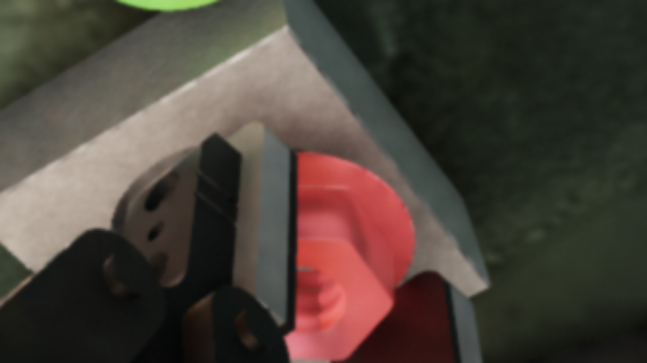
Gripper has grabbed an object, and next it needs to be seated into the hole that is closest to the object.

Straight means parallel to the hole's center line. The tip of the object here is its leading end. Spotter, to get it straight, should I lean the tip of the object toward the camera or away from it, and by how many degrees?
Toward the camera, 2°
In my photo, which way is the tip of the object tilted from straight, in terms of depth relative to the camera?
Away from the camera
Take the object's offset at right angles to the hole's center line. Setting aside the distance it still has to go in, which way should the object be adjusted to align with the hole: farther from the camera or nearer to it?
Farther
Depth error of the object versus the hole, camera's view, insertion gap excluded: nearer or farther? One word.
nearer
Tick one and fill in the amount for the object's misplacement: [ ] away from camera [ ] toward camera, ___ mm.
Toward camera, 6.5 mm
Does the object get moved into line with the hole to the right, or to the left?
left
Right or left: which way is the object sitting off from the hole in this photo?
right
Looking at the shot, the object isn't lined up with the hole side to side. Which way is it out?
Right
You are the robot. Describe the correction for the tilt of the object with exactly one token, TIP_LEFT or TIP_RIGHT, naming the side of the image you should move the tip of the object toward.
TIP_LEFT
